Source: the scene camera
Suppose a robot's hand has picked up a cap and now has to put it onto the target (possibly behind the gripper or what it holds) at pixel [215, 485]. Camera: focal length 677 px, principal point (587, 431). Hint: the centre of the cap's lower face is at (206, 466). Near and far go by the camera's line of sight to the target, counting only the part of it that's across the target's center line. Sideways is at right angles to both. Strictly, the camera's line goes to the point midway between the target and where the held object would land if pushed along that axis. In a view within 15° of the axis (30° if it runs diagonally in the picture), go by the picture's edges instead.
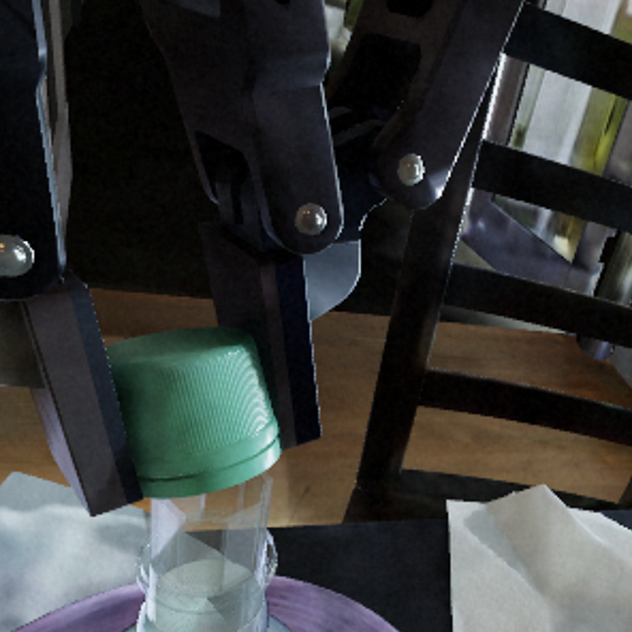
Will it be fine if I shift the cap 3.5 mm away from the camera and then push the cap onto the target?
Not yet. Swing the cap's rear end 16 deg right and 19 deg towards the camera, pivoting on its leading end. Then make that move, and push it straight on.
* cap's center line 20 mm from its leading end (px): (175, 359)
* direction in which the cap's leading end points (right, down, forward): [0.04, 0.92, 0.39]
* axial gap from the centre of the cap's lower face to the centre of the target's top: 7.8 mm
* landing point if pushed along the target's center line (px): (204, 498)
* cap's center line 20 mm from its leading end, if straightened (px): (212, 374)
